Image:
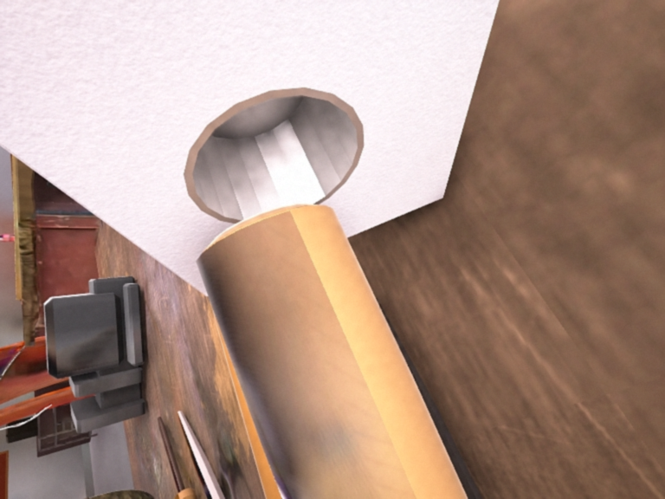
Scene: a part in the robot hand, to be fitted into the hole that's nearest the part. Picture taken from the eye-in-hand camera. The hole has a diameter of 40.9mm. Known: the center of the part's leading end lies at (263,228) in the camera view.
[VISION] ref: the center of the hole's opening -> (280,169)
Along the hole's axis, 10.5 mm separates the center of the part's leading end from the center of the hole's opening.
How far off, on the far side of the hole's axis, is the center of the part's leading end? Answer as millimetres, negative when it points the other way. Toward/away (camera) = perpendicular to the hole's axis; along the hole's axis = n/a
5.6
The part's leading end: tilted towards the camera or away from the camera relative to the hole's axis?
towards
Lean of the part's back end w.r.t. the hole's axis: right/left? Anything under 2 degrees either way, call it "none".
none
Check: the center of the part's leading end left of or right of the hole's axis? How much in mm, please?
9.3 mm left
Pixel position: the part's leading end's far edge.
(270,239)
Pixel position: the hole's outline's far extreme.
(294,213)
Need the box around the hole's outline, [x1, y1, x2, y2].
[193, 95, 357, 220]
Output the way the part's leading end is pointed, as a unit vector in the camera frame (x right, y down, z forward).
[-0.40, -0.91, 0.13]
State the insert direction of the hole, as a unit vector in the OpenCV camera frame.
[-0.37, -0.82, 0.43]
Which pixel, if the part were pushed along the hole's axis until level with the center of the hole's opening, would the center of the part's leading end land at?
(251,195)
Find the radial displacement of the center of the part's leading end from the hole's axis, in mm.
10.8
